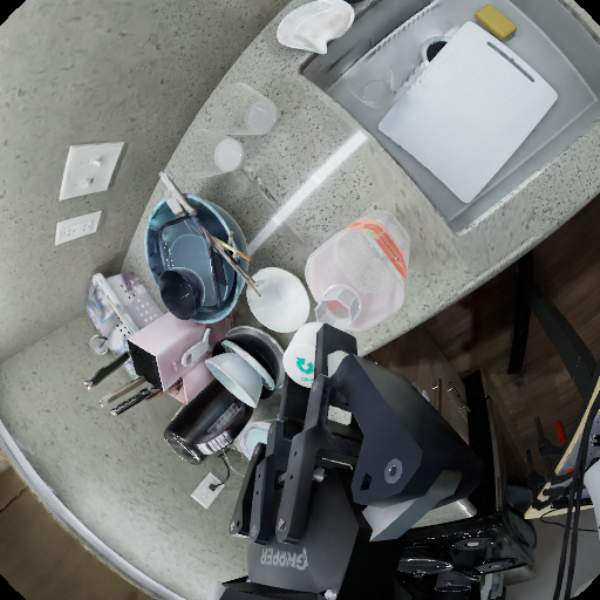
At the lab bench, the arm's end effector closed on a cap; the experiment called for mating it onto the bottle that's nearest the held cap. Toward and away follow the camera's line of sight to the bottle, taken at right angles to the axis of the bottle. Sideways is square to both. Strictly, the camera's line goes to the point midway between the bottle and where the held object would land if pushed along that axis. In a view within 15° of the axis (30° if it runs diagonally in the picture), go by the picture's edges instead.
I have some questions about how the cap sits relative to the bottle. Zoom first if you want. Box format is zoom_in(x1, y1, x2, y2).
zoom_in(280, 260, 400, 380)
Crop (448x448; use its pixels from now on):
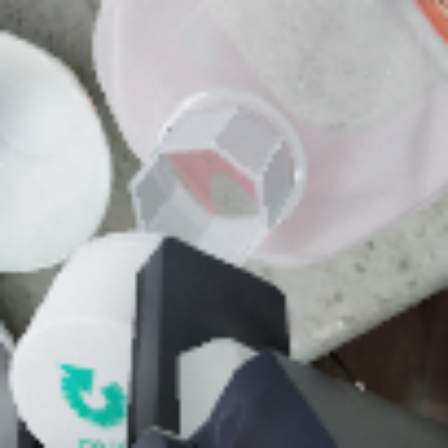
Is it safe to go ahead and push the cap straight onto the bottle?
Not yet. Shift the cap 4 mm left and 3 mm towards the camera. Then slide it straight on.
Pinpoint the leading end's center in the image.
(151, 320)
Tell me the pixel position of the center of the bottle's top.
(198, 208)
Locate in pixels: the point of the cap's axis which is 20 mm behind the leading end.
(111, 390)
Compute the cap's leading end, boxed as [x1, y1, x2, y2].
[57, 230, 249, 401]
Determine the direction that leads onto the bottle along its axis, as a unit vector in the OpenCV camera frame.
[0.39, -0.38, 0.84]
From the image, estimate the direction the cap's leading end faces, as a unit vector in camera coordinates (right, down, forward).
[0.36, -0.39, 0.85]
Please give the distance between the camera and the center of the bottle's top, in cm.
19.6 cm
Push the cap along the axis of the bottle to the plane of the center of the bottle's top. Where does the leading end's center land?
(207, 231)
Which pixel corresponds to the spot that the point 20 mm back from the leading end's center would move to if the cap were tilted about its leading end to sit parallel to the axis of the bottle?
(106, 389)
